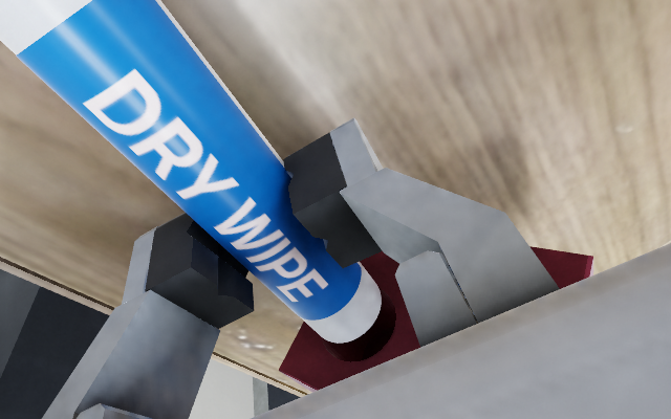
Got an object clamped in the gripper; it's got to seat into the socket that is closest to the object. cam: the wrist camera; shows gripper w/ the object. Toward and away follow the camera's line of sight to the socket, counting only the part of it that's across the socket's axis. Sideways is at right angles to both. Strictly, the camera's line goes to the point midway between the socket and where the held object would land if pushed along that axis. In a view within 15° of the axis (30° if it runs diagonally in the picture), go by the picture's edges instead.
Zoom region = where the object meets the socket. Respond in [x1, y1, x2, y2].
[130, 89, 460, 419]
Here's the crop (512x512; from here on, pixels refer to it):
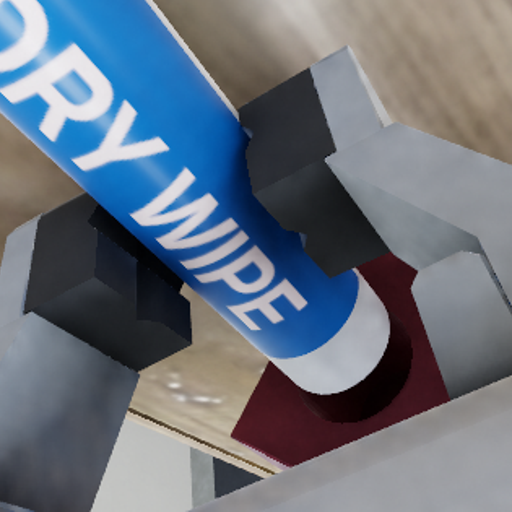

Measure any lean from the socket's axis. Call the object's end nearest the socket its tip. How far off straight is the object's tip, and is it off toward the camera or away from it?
4.4°, toward the camera

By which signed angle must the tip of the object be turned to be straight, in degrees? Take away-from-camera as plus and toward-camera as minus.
+4.4°

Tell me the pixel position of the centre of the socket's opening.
(351,360)

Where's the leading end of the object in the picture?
(337,340)

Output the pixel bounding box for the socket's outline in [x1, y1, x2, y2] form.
[295, 303, 411, 423]

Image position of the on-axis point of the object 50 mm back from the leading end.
(135,117)

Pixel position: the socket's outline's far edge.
(317,323)

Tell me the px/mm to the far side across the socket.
5.1

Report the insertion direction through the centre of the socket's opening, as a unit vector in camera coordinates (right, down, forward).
[0.43, 0.60, 0.67]

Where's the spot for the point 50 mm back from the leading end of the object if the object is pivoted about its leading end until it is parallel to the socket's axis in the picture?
(143,131)

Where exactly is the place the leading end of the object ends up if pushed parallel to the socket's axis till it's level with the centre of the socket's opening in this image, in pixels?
(353,357)
